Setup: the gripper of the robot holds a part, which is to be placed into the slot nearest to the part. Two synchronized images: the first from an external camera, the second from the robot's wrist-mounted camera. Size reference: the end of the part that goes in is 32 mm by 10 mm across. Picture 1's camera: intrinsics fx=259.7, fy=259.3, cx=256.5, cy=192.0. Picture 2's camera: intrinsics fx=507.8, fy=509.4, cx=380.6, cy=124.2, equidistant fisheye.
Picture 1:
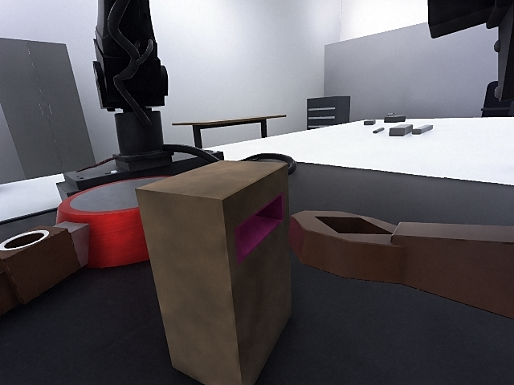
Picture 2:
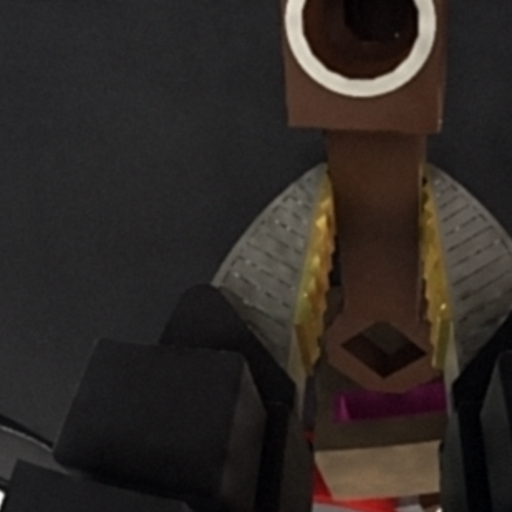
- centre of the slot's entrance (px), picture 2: (393, 401)
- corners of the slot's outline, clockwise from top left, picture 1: (239, 227), (281, 194), (282, 219), (242, 258)
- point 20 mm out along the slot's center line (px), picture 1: (318, 231)
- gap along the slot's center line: 11.9 mm
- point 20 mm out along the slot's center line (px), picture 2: (385, 362)
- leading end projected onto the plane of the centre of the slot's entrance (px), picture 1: (265, 221)
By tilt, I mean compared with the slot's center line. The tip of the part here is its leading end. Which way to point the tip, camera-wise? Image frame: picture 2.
Away from the camera.
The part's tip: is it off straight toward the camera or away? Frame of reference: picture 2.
Toward, by 2°.
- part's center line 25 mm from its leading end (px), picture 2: (385, 319)
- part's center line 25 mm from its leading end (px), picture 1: (372, 246)
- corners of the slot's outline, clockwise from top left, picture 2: (341, 393), (443, 382), (448, 408), (340, 420)
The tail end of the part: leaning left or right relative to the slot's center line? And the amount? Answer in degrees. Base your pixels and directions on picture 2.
7° right
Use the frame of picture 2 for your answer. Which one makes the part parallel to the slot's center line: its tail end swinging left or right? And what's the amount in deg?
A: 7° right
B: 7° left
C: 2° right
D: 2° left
B
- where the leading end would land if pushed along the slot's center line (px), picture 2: (391, 402)
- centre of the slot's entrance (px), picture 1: (264, 222)
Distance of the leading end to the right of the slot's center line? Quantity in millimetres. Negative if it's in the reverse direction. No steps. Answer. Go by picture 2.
-0.8
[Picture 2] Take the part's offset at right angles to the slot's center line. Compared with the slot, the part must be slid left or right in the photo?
Right
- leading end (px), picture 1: (295, 226)
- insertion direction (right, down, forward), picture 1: [-0.88, -0.09, 0.46]
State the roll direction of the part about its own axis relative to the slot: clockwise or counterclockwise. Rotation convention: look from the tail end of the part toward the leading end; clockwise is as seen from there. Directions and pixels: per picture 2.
clockwise
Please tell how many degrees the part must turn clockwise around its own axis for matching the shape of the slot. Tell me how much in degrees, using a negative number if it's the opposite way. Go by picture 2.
-11
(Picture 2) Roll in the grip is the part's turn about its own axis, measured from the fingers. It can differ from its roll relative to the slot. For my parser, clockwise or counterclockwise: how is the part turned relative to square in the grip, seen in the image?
clockwise
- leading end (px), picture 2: (386, 379)
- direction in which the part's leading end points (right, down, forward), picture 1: [-0.82, -0.16, 0.55]
